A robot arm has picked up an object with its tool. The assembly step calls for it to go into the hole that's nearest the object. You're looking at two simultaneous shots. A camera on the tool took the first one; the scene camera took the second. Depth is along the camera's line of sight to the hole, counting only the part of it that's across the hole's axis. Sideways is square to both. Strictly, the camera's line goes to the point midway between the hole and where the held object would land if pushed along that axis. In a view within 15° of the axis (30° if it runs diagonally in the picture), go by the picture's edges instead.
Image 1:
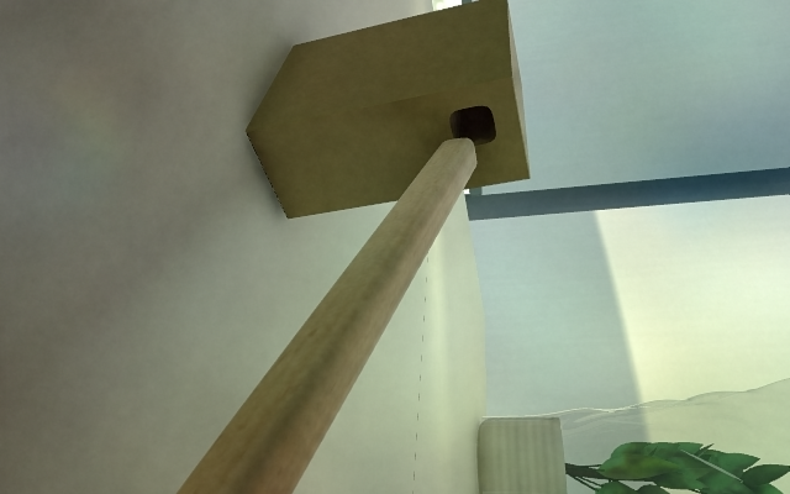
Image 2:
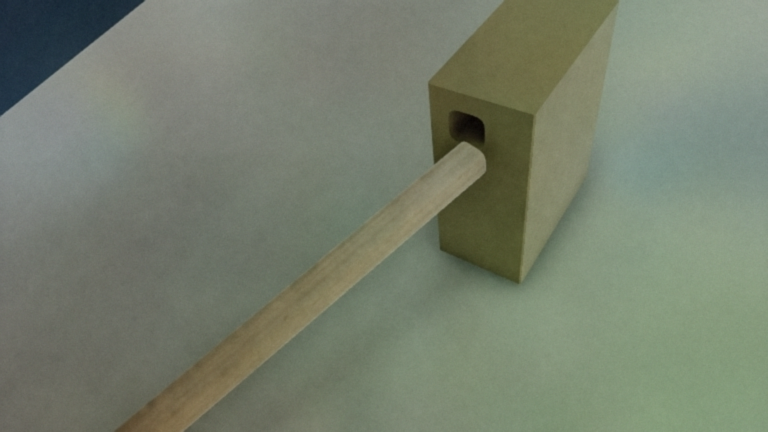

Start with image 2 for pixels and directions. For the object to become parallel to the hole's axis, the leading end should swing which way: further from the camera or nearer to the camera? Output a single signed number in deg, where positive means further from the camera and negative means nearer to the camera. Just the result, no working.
13
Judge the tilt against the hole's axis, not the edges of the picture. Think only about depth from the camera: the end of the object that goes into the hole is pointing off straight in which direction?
Toward the camera
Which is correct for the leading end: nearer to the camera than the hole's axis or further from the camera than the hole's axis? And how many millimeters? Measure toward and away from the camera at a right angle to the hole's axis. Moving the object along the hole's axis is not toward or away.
1.4 mm further
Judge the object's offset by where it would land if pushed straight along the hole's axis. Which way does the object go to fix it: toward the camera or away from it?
Toward the camera, 1.4 mm.
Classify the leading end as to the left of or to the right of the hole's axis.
Right
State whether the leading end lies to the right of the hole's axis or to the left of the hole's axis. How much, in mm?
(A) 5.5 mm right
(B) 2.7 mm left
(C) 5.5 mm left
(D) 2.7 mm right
A
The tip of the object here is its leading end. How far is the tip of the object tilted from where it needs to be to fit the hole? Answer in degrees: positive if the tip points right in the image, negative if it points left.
+11°
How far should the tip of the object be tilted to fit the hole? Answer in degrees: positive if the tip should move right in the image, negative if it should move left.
-11°
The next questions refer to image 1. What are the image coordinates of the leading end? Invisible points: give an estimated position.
(459, 154)
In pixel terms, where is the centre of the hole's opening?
(472, 126)
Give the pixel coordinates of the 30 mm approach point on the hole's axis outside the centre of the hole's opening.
(470, 208)
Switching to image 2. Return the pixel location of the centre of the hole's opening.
(466, 129)
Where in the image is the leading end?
(474, 156)
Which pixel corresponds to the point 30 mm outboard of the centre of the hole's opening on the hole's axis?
(397, 213)
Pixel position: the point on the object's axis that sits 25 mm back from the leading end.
(396, 222)
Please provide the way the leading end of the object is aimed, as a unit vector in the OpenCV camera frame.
[0.74, -0.61, 0.28]
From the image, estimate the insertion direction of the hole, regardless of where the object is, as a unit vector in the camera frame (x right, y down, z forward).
[0.55, -0.66, 0.51]
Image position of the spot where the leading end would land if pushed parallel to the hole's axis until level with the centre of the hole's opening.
(482, 146)
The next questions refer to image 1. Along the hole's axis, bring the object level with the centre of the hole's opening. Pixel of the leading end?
(459, 145)
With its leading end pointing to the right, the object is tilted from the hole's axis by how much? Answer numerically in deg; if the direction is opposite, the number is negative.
10
